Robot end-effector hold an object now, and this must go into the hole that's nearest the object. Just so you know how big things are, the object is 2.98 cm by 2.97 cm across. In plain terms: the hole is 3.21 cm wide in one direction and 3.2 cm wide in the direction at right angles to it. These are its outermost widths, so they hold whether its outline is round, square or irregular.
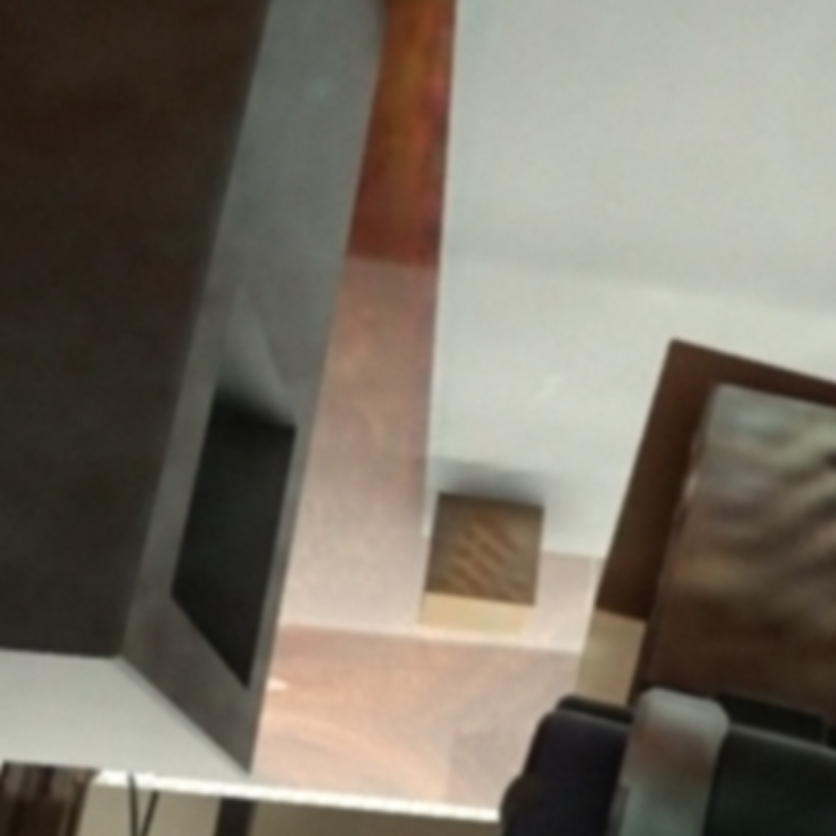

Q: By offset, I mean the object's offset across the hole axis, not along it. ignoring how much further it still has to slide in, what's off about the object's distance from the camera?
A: it's too far
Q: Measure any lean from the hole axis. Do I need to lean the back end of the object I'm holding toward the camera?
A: No.
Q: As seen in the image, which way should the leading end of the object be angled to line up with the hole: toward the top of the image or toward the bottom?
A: bottom
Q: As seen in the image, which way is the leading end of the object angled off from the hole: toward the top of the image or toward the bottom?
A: top
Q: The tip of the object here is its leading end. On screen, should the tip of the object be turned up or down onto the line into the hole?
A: down
